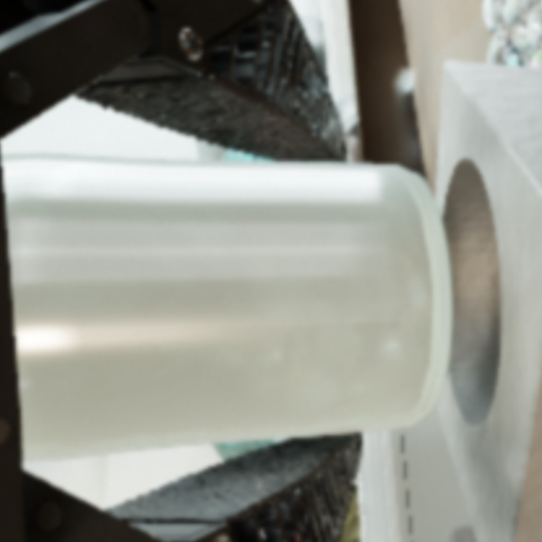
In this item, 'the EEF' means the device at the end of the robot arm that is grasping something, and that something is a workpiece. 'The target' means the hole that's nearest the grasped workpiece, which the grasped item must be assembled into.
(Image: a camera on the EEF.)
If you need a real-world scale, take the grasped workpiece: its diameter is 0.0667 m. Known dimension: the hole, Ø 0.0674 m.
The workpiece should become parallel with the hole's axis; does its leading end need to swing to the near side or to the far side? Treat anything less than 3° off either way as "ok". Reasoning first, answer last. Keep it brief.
If it were straight, the workpiece would be seen about 80° from end-on
It's seen about 76° from end-on
Its rear end leans 80 - 76 = 4° to the near side, so its leading end points to the far side
Answer: near side

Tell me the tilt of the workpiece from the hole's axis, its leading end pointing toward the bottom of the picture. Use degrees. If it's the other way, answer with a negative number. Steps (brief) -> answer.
Leading end at (424, 296)
50 mm back along its center line: (210, 303)
If it were straight, that would be at (211, 303)
The difference has a component of 0.3 px toward the top of the picture
At about 4.27 px/mm, that's 0.3 / 4.27 = 0.1 mm
Its rear end leans asin(0.1 / 50) = 0° that way
Answer: 0

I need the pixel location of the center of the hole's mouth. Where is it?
(465, 294)

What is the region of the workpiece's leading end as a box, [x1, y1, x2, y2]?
[398, 179, 457, 412]

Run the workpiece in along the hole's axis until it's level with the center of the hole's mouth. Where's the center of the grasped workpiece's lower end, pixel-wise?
(457, 295)

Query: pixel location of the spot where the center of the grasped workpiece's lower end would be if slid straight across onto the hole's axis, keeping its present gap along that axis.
(431, 295)
